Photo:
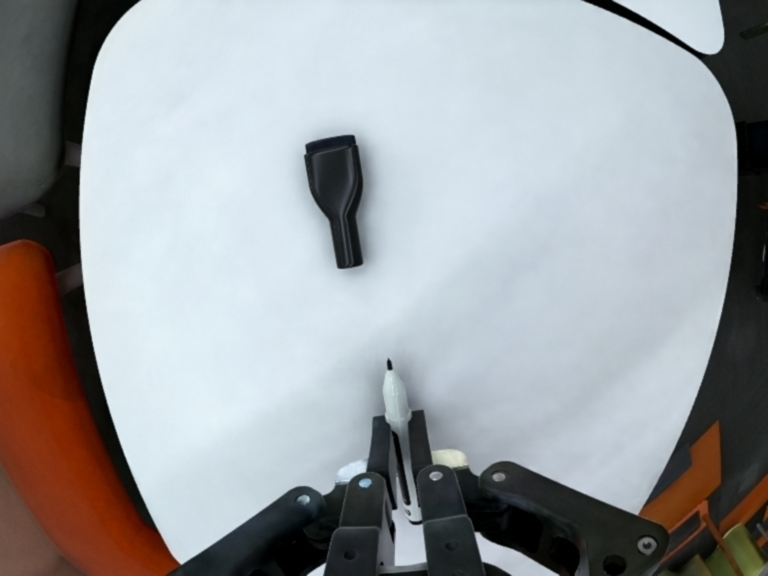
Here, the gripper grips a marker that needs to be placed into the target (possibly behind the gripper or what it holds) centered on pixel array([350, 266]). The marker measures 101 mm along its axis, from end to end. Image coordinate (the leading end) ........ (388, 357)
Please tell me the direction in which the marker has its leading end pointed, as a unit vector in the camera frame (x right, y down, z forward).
[-0.16, -0.95, -0.28]
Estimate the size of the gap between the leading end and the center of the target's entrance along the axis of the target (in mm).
33.8
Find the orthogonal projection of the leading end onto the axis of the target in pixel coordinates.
(365, 350)
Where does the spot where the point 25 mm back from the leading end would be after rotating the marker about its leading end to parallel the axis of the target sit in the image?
(397, 413)
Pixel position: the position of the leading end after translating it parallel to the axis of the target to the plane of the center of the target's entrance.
(373, 266)
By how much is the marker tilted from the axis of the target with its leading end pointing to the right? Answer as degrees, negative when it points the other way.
-1
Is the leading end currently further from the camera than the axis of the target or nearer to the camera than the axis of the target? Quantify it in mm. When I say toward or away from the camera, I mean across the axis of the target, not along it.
Hard to tell from this view: somewhere between 13.0 mm nearer and 2.0 mm nearer. A closer look or another angle would help.
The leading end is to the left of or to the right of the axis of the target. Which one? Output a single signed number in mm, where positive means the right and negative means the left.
+7.9
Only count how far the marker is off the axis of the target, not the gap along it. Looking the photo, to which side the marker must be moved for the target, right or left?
Left
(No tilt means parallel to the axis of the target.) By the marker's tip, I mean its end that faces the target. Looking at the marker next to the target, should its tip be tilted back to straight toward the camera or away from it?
Its tip should be tilted back away from the camera.
